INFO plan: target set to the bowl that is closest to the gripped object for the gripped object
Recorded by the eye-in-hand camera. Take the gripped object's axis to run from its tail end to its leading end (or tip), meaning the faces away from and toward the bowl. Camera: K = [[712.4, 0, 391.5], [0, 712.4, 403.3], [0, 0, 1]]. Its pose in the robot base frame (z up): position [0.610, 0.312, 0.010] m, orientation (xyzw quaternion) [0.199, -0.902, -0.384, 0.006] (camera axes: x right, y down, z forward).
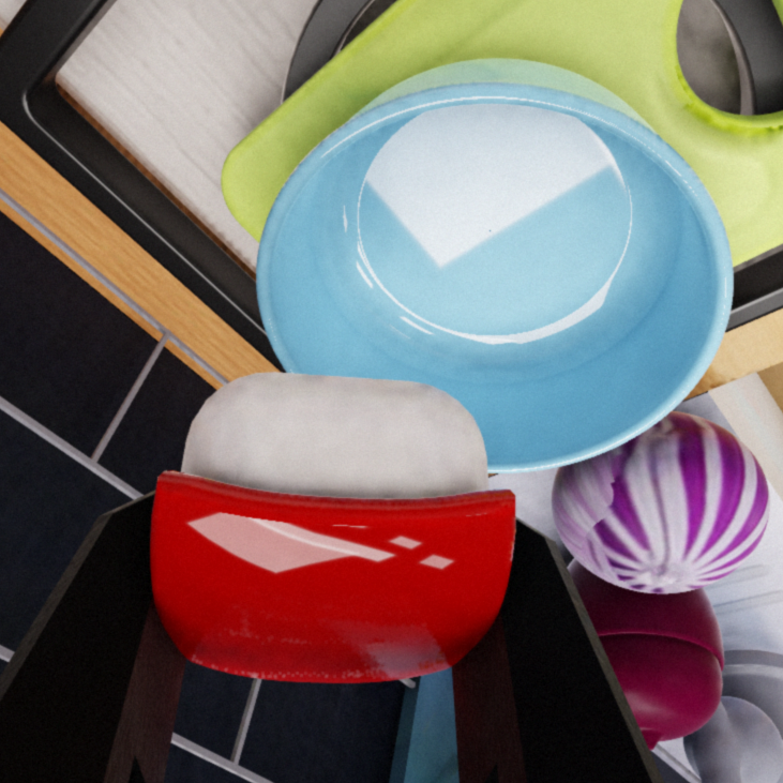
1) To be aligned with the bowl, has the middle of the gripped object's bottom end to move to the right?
yes
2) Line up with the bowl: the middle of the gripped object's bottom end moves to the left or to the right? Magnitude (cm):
right, 1.84 cm
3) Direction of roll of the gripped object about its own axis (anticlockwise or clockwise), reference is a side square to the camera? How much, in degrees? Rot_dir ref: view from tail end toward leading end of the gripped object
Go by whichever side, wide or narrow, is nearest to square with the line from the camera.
clockwise, 1 degree
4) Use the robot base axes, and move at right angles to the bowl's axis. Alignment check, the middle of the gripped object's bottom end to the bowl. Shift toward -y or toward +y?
-y
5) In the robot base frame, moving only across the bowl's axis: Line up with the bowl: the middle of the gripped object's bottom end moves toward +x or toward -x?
-x
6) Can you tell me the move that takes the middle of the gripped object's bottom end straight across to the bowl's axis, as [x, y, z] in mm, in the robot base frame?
[-16.9, -8.0, 0.0]
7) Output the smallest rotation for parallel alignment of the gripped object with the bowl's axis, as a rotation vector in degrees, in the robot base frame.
[11, 13, 0]
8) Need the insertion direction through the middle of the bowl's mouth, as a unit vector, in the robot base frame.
[0.00, 0.00, -1.00]
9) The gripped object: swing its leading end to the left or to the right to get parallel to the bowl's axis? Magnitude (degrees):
right, 9 degrees
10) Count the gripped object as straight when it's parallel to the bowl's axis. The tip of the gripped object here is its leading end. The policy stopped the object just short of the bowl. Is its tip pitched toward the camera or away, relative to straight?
Its tip is pitched toward the camera.
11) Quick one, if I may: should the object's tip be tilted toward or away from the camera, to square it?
Away
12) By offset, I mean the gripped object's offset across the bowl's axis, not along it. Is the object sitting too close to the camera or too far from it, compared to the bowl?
Too far
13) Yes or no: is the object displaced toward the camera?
No
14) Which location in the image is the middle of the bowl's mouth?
(481, 324)
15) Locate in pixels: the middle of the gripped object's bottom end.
(334, 457)
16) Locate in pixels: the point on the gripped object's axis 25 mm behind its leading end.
(324, 642)
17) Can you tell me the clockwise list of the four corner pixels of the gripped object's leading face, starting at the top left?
(231, 357), (454, 373), (401, 521), (252, 514)
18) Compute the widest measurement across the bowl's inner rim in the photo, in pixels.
449 px
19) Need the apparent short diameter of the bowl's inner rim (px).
361 px
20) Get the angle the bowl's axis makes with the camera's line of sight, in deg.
38 degrees
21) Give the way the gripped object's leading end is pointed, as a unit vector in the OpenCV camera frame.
[0.01, -0.86, 0.50]
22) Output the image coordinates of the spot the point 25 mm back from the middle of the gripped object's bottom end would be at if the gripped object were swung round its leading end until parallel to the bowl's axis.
(290, 620)
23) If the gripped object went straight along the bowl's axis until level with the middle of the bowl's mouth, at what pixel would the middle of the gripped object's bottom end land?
(370, 320)
